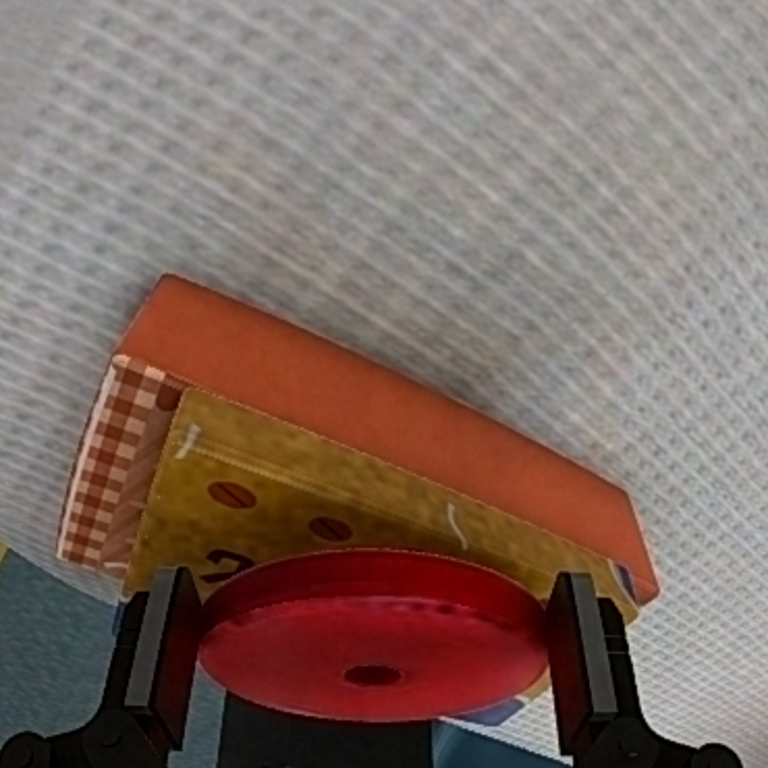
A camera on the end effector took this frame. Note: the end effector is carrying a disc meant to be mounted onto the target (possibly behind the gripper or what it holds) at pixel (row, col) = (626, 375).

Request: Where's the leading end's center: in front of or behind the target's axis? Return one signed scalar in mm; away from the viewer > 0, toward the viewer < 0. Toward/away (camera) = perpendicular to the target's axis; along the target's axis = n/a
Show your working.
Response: Leading end at [373, 631], target at [375, 626]
Gap along the axis ≈ 14.4 mm
Pushed straight on, it lands at [373, 589]
Its miss has a component of 36.7 px toward the viewer
Scale that way ≈ 2.02 px/mm
Offset = 36.7 / 2.02 = 18.2 mm
Answer: -18.2
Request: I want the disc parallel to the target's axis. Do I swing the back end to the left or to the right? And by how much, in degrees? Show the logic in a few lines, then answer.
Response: Leading end at [373, 631]
10 mm back along its center line: [373, 665]
If it were straight, that would be at [373, 662]
The difference has a component of 0.7 px to the left
At about 3.78 px/mm, that's 0.7 / 3.78 = 0.2 mm
Its back end leans asin(0.2 / 10) = 1° that way, so its leading end points to the right
Answer: Right, 1 degree
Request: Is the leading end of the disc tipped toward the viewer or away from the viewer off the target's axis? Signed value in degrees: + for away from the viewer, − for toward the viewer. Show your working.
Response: If it were straight, the disc would be seen about 55° from end-on
It's seen about 67° from end-on
Its back end leans 67 - 55 = 12° away from the viewer, so its leading end points toward the viewer
Answer: -12
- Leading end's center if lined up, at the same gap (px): [375, 666]
